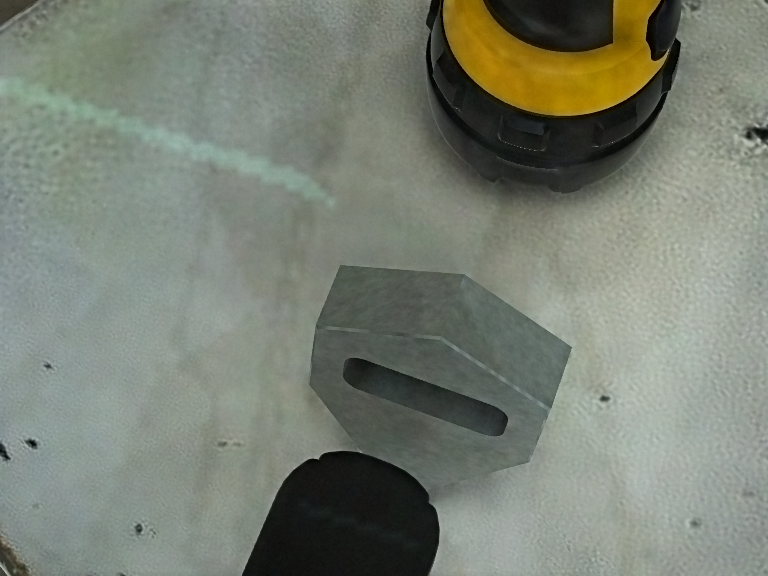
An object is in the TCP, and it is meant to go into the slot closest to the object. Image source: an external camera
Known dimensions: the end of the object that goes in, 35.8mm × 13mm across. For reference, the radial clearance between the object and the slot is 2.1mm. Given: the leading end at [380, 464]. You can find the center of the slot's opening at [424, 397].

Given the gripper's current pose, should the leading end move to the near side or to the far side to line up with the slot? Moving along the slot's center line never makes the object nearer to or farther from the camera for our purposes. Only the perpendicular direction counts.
near side
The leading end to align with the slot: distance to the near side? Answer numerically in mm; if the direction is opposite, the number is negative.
3.8
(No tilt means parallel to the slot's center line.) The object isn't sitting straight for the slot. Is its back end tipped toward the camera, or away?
Away
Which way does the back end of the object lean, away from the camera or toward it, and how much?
Away from the camera, 2 degrees.
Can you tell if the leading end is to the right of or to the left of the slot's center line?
left
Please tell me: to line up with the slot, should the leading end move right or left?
right
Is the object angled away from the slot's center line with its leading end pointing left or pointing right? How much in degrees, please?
right, 1°
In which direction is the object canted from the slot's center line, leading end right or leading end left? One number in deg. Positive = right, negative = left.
1
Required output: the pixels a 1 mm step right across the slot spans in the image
4.3
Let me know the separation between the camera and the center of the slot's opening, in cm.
48.4 cm
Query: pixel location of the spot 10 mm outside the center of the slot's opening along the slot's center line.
[410, 434]
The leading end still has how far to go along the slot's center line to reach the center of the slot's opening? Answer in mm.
17.9 mm
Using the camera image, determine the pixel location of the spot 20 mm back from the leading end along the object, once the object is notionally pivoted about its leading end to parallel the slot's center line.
[351, 541]
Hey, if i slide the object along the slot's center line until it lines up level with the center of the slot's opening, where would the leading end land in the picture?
[406, 397]
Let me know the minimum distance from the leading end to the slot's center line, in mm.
5.5 mm
